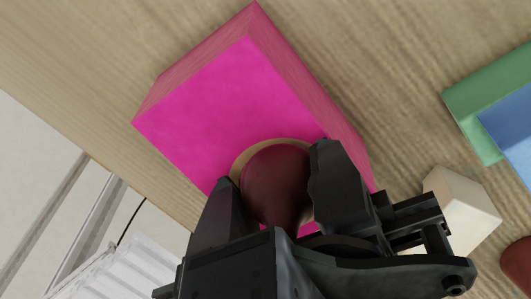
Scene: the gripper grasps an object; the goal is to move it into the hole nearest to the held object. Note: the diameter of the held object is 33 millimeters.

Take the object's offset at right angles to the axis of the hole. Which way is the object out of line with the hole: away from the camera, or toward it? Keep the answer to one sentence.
It is out of line toward the camera.

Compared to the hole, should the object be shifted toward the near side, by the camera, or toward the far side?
Toward the far side, 8.7 mm.

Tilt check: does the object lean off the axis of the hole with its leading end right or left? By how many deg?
left, 1°

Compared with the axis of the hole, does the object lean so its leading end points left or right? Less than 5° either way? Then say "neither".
neither

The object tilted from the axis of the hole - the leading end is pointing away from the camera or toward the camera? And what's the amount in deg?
away, 1°

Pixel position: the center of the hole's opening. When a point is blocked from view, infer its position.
(283, 185)

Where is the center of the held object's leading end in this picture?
(282, 172)

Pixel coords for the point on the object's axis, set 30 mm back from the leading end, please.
(282, 221)

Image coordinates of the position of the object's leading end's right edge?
(319, 173)

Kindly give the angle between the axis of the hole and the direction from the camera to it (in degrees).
37°

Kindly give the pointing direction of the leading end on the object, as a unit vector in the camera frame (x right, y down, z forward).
[0.03, -0.53, 0.85]

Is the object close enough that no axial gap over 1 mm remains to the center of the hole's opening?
no

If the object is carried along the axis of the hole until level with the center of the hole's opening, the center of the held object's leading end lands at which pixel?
(282, 168)

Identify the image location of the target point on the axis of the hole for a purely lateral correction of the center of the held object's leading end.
(283, 189)
